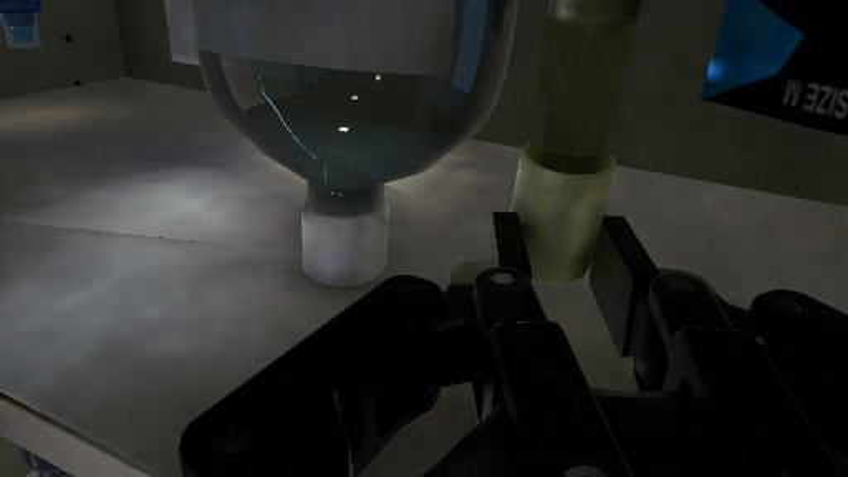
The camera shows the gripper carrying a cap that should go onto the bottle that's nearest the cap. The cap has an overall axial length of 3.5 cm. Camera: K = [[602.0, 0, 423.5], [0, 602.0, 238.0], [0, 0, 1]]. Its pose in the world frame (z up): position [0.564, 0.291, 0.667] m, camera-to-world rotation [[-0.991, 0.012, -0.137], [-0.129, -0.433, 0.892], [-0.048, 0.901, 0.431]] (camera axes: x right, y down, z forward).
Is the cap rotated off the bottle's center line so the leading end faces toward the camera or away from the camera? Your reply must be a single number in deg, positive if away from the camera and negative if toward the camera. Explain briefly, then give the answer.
Leading end at (569,154)
30 mm back along its center line: (551,248)
If it were straight, that would be at (552,256)
The difference has a component of 7.0 px away from the camera
At about 1.51 px/mm, that's 7.0 / 1.51 = 4.6 mm
Its back end leans asin(4.6 / 30) = 9° that way, so its leading end points toward the camera
Final answer: -9
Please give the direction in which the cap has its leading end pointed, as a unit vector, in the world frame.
[0.03, -0.15, -0.99]
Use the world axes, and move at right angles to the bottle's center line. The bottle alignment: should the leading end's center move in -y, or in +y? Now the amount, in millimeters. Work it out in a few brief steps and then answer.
Move right ≈ 0.0 mm, along [-0.93, -0.38, 0.00]
Move away from the camera ≈ -0.3 mm, along [-0.38, 0.93, 0.00]
y: 0.0 × -0.38 + -0.3 × 0.93 = -0.3 mm
Final answer: -y, 0.3 mm
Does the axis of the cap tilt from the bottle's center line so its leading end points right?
Yes
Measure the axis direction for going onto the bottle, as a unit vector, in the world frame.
[0.00, 0.00, -1.00]
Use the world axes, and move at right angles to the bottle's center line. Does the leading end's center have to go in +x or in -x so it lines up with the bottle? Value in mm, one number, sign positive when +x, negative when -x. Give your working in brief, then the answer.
Move right ≈ 0.0 mm, along [-0.93, -0.38, 0.00]
Move away from the camera ≈ -0.3 mm, along [-0.38, 0.93, 0.00]
x: 0.0 × -0.93 + -0.3 × -0.38 = 0.1 mm
Final answer: 0.1
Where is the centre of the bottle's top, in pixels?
(570,144)
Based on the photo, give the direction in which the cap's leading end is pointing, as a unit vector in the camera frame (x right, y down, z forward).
[0.04, -0.82, -0.57]
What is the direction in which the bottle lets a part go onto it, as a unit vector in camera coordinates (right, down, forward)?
[0.05, -0.90, -0.43]
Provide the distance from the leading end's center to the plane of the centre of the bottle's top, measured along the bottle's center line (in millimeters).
2.7 mm
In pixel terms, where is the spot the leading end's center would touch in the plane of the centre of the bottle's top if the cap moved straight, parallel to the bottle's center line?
(570,144)
